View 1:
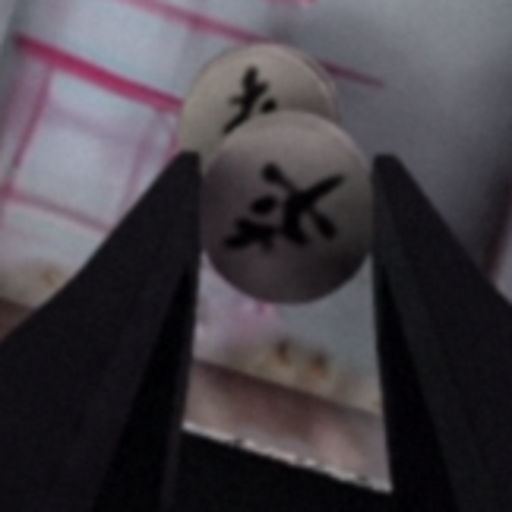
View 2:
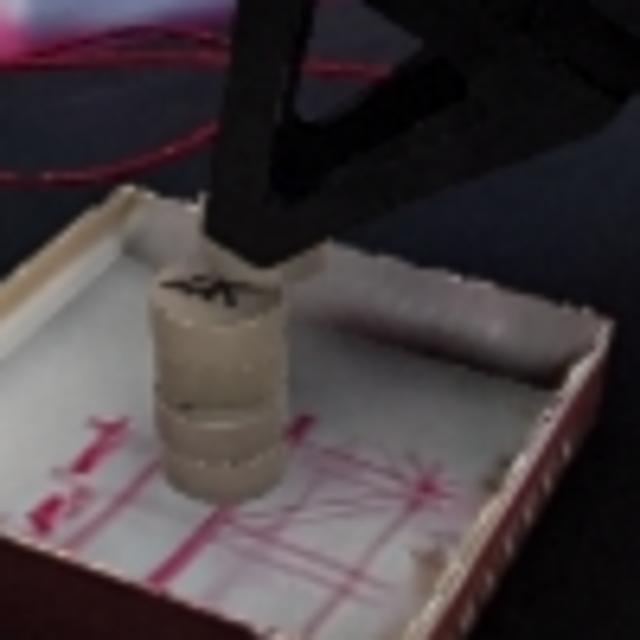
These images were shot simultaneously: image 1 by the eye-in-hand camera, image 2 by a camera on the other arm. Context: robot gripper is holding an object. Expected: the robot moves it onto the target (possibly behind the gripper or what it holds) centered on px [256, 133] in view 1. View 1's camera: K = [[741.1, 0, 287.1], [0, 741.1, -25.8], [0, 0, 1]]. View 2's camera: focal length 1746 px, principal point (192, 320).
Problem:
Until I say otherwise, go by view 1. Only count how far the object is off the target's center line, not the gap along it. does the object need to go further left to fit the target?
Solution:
yes
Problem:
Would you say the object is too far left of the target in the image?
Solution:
No
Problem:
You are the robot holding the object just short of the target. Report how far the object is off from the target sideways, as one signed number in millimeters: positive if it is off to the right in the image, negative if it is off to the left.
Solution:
+5.2 mm
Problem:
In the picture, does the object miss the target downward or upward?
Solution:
It misses downward in the picture.
